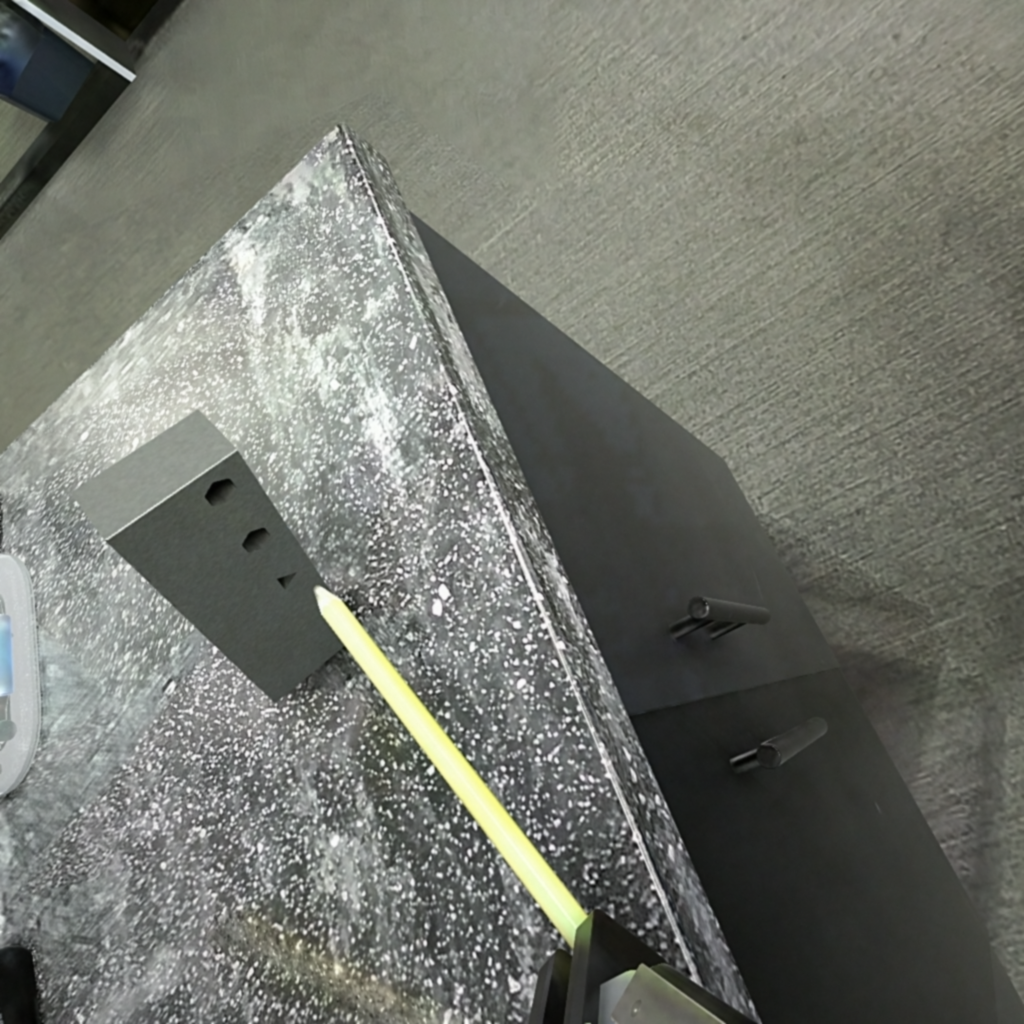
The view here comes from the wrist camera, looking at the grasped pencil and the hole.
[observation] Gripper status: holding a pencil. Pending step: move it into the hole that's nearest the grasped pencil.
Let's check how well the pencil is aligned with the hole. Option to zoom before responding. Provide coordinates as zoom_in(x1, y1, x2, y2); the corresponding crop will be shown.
zoom_in(210, 470, 380, 640)
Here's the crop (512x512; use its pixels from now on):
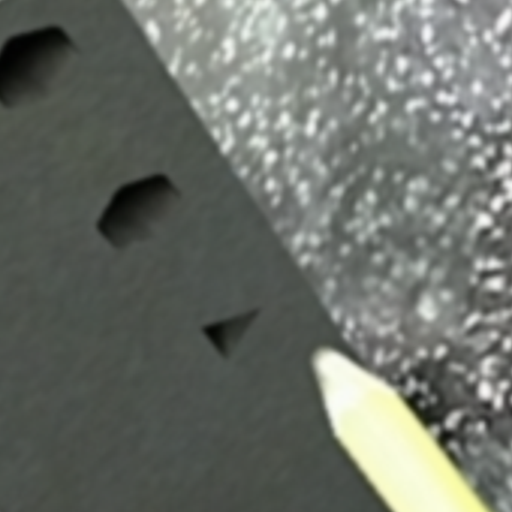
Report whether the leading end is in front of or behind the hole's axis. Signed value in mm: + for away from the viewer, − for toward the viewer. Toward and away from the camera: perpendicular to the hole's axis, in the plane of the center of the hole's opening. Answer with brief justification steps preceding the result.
Leading end at [320, 353], hole at [139, 211]
Gap along the axis ≈ 29.7 mm
Pushed straight in, it lands at [177, 196]
Its miss has a component of 12.7 px away from the viewer
Scale that way ≈ 5.95 px/mm
Offset = 12.7 / 5.95 = 2.1 mm
So: 2.1
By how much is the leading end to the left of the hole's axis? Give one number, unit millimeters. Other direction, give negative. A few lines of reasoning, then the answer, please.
Leading end at [320, 353], hole at [139, 211]
Gap along the axis ≈ 29.7 mm
Pushed straight in, it lands at [177, 196]
Its miss has a component of 37.8 px to the right
Scale that way ≈ 9.15 px/mm
Offset = 37.8 / 9.15 = 4.1 mm
So: -4.1
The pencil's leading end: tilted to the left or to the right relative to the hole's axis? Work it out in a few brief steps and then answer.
Leading end at [320, 353]
20 mm back along its center line: [414, 477]
If it were straight, that would be at [425, 469]
The difference has a component of 13.5 px to the left
At about 10.04 px/mm, that's 13.5 / 10.04 = 1.3 mm
Its rear end leans asin(1.3 / 20) = 4° that way, so its leading end points to the right
So: Right
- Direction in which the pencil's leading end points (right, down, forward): [-0.62, -0.59, 0.52]
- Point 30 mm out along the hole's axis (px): [282, 371]
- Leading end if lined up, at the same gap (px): [281, 370]
